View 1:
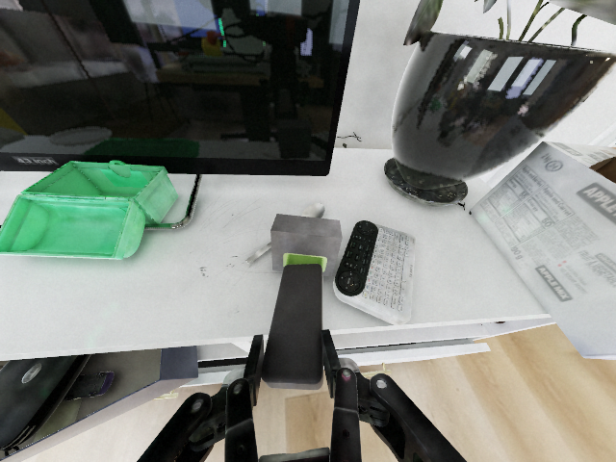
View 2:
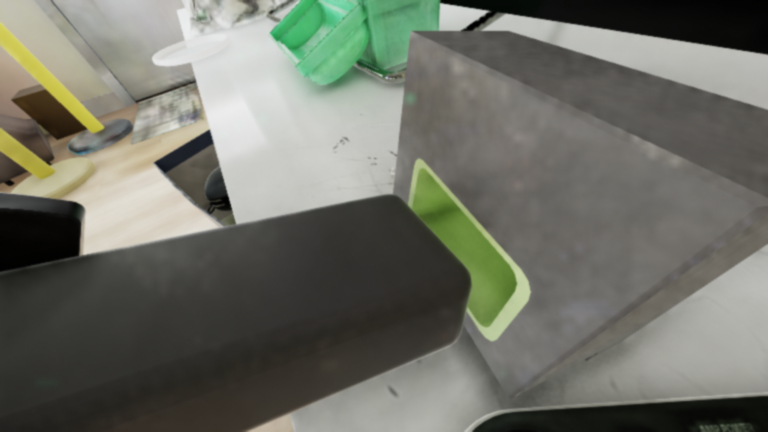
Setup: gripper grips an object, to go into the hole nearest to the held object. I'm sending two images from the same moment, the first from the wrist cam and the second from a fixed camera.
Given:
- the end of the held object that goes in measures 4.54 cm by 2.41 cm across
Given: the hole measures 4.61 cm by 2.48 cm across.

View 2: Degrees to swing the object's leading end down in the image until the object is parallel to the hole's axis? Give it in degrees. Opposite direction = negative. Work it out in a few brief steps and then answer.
Leading end at (428, 254)
50 mm back along its center line: (246, 308)
If it were straight, that would be at (246, 308)
The difference has a component of 0.4 px down in the image
At about 4.25 px/mm, that's 0.4 / 4.25 = 0.1 mm
Its tail end leans asin(0.1 / 50) = 0° that way
Answer: 0
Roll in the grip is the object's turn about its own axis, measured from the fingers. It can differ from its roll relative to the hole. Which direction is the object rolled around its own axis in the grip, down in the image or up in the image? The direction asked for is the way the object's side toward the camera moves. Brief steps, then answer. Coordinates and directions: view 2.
Across its leading end, its midline runs from (400, 219) to (471, 307)
Square in the fingers, that would run from (400, 212) to (469, 315)
So it's rolled about 9° up in the image
Answer: up
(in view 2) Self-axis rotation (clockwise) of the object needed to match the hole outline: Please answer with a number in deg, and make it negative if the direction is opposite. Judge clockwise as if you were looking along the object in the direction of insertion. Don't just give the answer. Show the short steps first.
Across its leading end, its midline runs from (400, 219) to (471, 307)
Matched to the hole, that would run from (400, 210) to (468, 316)
So it's rolled about 11° counterclockwise
Answer: 11
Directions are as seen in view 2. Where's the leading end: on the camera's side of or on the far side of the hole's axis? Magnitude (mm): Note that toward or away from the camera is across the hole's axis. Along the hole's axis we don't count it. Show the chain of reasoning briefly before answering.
View 2: leading end at (428, 254), hole at (449, 240)
View 1: leading end at (303, 269), hole at (304, 263)
Let g be the gap along the axis, d the offset away from view 2's camera, and s the offset downward in view 2
s ≈ 2.3 mm
In view 2 it looks 7.0 mm out along the axis: 0.87 g + 0.5 d - 0.01 s = 7.0
In view 1 it looks -0.3 mm across the axis (right is positive): -0.57 d + 0.82 s = -0.3
Solving: g = 5.9 mm, d = 3.8 mm
Answer: far side, 3.8 mm
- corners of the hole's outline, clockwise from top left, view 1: (286, 253), (325, 257), (322, 271), (285, 267)
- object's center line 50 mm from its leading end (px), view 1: (299, 308)
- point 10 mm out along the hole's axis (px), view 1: (304, 269)
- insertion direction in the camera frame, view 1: [0.06, -0.61, 0.79]
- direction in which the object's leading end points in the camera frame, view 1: [0.06, -0.61, 0.79]
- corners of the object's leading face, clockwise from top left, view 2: (400, 192), (479, 274), (465, 335), (399, 243)
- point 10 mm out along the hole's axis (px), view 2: (419, 249)
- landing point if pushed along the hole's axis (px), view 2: (445, 250)
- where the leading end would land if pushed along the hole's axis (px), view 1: (304, 265)
